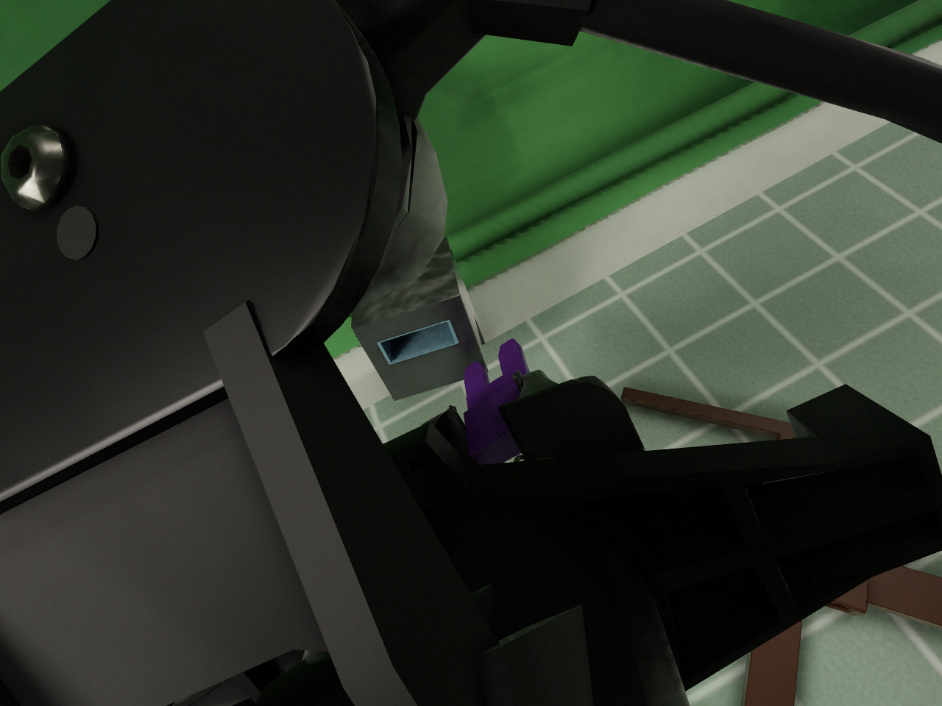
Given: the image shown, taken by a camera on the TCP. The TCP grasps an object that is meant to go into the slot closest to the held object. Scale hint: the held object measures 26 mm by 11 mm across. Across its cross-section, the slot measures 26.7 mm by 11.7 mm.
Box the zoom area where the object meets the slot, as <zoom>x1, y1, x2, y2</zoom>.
<zoom>390, 210, 730, 550</zoom>
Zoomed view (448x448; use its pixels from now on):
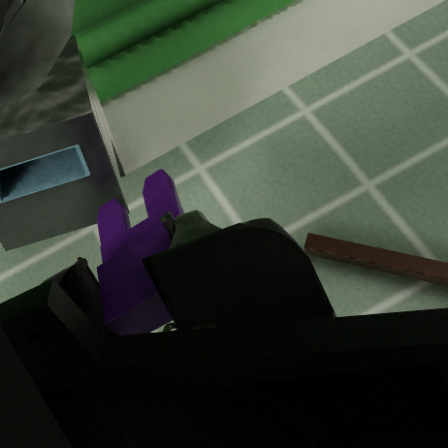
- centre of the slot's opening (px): [37, 174]
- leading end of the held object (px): [132, 190]
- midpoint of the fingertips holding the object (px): [141, 260]
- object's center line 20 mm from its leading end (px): [142, 236]
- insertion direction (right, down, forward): [-0.15, -0.67, 0.72]
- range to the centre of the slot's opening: 19.8 cm
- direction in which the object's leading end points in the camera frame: [-0.11, -0.62, 0.77]
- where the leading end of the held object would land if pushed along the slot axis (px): [129, 181]
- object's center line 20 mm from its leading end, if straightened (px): [145, 239]

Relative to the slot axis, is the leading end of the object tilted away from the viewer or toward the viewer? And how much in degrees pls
4° away

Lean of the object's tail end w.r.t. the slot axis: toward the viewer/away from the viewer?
toward

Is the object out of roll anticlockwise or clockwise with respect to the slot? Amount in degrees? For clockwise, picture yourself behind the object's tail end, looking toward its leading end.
20° anticlockwise

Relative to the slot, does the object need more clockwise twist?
Yes.

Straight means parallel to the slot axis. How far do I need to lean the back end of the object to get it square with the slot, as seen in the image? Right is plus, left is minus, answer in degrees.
2°

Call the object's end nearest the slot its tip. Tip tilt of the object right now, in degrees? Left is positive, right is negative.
-2°

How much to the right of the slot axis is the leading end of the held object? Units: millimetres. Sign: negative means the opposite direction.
26.6

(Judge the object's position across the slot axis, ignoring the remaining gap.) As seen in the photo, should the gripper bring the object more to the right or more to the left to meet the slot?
It should bring it more to the left.

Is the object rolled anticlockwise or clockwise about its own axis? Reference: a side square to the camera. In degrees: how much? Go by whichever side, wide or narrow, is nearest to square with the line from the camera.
25° anticlockwise

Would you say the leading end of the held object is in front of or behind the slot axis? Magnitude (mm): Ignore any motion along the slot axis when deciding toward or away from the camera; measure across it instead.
9.8 mm behind

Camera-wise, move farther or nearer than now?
Nearer

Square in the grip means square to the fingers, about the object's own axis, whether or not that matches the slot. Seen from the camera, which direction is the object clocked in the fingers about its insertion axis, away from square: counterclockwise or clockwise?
counterclockwise

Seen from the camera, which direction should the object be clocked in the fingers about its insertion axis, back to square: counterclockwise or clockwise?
clockwise
